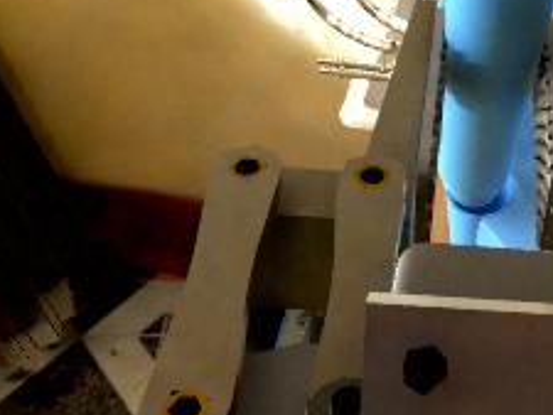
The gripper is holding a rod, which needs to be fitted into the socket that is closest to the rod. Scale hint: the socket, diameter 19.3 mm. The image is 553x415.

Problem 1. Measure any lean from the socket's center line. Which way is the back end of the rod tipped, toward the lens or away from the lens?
Toward the lens
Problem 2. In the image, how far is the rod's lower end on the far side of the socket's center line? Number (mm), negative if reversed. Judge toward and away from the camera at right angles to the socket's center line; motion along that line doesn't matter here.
0
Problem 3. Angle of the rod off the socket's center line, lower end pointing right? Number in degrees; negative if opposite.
-3
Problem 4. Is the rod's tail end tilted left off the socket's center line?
no
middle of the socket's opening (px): (480, 190)
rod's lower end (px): (473, 182)
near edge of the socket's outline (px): (481, 214)
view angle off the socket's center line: 37 degrees
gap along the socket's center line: 5 mm
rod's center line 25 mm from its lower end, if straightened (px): (472, 132)
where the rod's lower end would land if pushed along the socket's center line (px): (474, 191)
